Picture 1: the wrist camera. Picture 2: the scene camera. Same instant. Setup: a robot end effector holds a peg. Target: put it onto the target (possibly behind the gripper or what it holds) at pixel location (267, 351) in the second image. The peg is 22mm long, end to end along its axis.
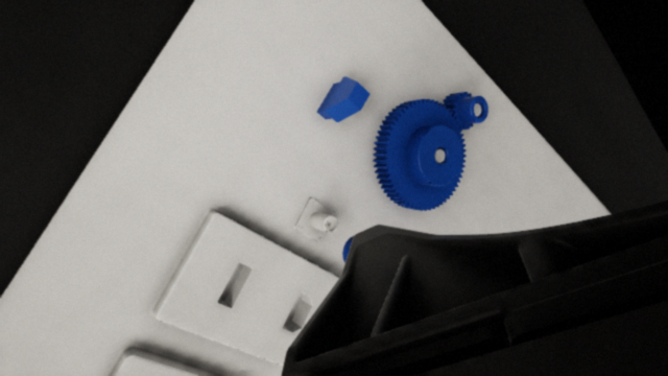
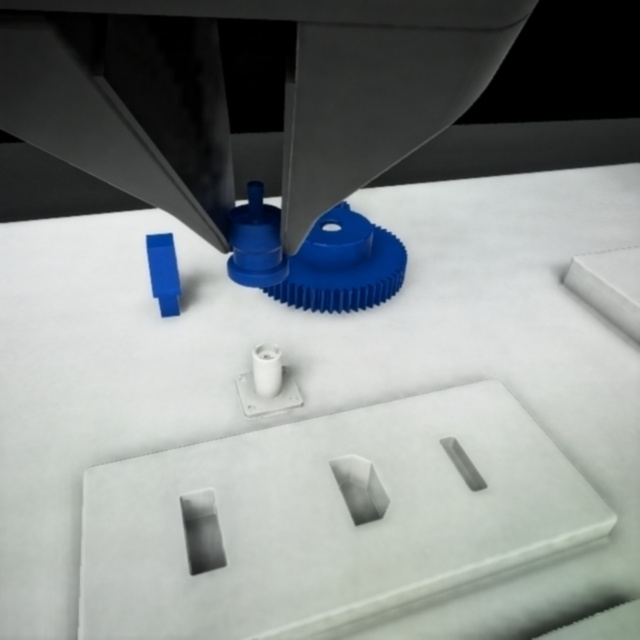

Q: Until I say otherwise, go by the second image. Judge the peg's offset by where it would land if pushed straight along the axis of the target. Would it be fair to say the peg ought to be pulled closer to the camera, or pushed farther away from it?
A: pushed

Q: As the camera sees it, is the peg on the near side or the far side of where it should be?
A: the near side

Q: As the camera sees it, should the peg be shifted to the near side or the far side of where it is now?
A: the far side

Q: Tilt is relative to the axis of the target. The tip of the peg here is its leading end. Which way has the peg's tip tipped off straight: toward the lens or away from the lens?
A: Toward the lens, by 2°.

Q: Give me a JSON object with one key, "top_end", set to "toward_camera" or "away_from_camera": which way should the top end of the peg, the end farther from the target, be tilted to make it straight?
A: {"top_end": "toward_camera"}

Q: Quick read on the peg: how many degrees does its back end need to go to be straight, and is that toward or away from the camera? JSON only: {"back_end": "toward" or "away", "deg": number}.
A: {"back_end": "toward", "deg": 2}

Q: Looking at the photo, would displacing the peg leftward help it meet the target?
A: No

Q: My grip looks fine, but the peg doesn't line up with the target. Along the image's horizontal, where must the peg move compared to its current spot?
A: To the right of it.

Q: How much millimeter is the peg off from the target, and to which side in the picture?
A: 2 mm to the left
